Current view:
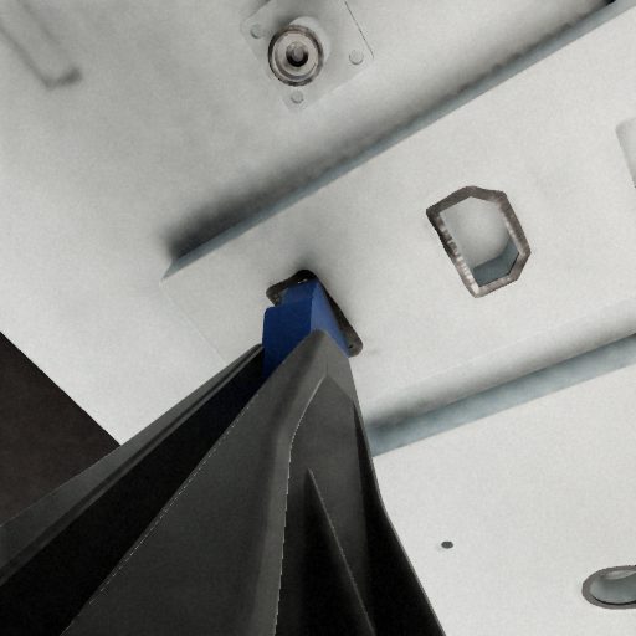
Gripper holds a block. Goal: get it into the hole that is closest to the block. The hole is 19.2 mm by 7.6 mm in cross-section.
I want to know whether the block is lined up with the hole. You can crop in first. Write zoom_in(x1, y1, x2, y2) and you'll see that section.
zoom_in(200, 220, 400, 420)
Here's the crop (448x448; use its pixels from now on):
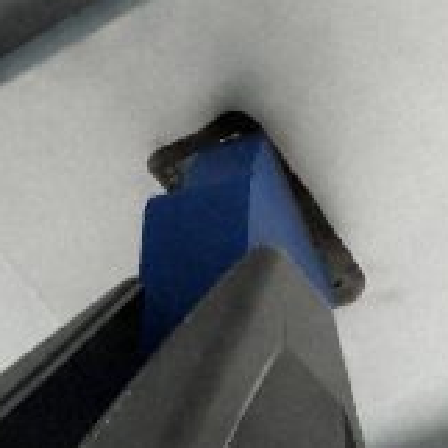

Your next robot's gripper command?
Swing the block's back end 4° right, pivoting on its leading end. Roll it 10° counterclockwise, as seen from its back end. Shift the block 0.8 mm left and 2.5 mm away from the camera. Then push it straight in.

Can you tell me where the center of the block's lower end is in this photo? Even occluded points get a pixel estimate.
(269, 222)

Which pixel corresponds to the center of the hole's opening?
(259, 225)

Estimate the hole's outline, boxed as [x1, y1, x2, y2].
[169, 130, 345, 312]

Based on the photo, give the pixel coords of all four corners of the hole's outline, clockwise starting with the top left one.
(169, 165), (238, 130), (345, 282), (279, 312)

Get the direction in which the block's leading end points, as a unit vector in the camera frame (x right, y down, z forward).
[0.17, -0.53, 0.83]

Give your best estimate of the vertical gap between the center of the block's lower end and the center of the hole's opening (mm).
3.0 mm

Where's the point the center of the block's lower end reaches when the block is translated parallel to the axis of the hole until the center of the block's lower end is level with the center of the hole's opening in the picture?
(272, 205)
